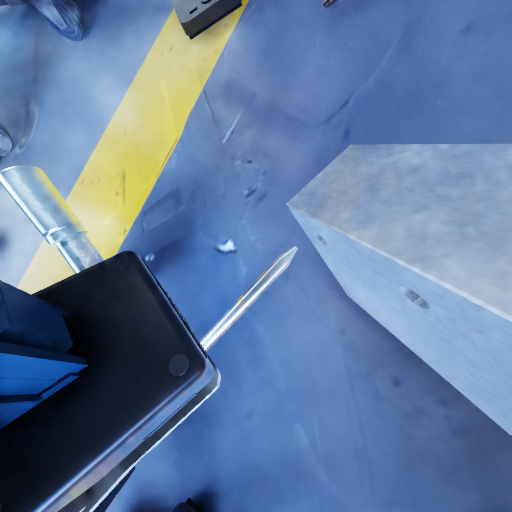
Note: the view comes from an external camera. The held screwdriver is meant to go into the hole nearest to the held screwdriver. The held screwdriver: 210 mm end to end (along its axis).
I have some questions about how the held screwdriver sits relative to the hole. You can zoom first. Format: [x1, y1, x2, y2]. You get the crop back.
[230, 200, 340, 310]
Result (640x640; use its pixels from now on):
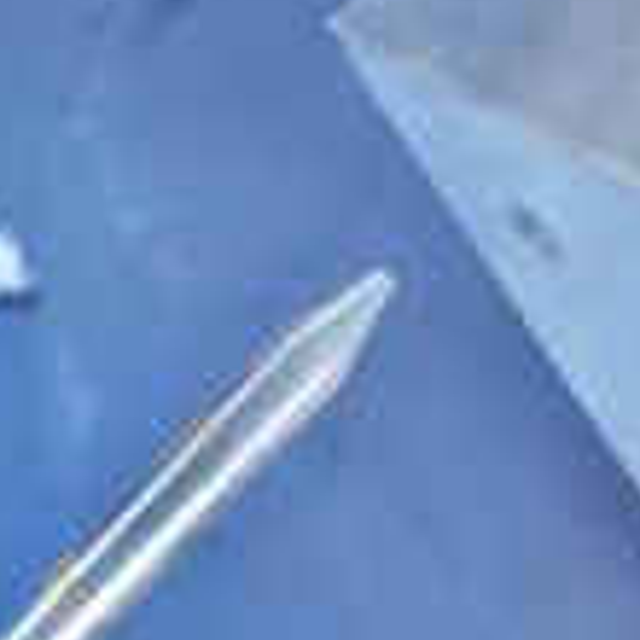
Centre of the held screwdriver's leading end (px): (387, 274)
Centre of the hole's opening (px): (523, 222)
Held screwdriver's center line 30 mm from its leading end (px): (106, 565)
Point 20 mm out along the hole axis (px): (290, 430)
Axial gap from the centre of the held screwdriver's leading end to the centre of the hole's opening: 7.7 mm
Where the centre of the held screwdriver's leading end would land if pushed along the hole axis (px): (469, 200)
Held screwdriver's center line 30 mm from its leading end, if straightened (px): (76, 551)
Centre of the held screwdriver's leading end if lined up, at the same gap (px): (432, 303)
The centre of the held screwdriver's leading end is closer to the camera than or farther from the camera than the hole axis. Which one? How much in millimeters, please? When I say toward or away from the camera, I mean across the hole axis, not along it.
Farther, 7.2 mm
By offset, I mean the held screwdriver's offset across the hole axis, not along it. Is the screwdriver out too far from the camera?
Yes
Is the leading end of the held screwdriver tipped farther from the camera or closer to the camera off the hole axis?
Closer
